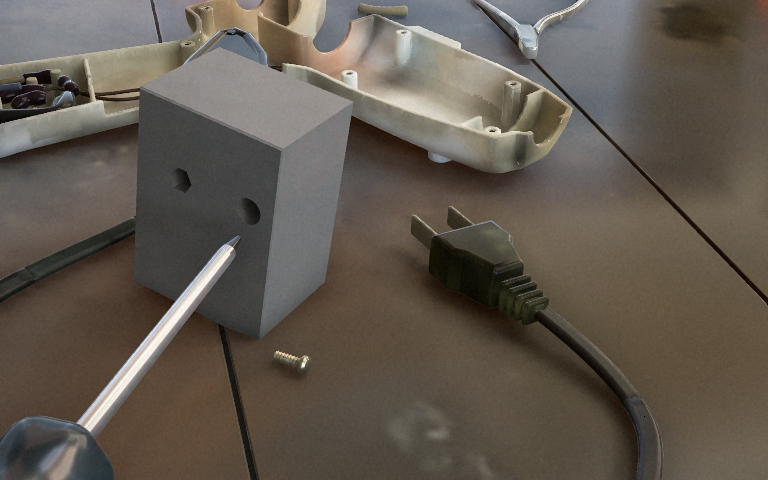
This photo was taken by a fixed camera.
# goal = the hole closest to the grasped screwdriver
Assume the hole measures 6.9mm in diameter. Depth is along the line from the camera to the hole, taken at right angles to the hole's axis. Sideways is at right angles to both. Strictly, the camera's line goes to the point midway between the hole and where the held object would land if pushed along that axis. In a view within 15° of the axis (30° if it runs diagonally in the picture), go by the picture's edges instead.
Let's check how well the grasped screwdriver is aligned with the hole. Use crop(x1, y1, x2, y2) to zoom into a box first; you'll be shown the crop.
crop(130, 170, 290, 330)
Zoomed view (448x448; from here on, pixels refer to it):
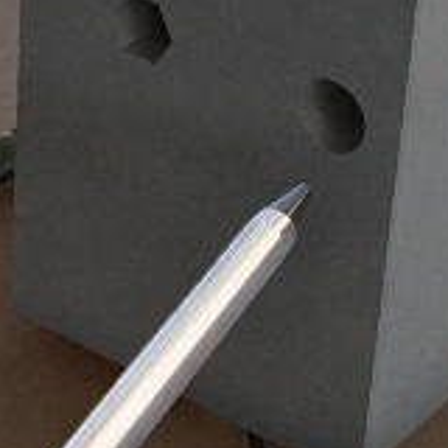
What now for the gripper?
Swing the grasped screwdriver's back end 9° up in the image and 13° farther from the camera, pivoting on its leading end. Move the grasped screwdriver 3.7 mm up in the image and 3.4 mm closer to the camera. Then push it straight in.
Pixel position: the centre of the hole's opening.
(330, 115)
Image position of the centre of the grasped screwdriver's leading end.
(304, 190)
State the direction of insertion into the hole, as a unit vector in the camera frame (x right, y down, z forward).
[0.48, -0.44, 0.76]
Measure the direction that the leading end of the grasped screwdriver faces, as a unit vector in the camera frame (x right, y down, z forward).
[0.24, -0.45, 0.86]
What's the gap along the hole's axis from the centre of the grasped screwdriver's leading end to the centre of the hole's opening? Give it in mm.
4.2 mm
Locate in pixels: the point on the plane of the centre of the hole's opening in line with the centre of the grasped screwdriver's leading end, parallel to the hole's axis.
(333, 168)
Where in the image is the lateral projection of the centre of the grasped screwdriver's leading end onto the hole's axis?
(301, 137)
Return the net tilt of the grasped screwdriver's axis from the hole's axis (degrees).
15°
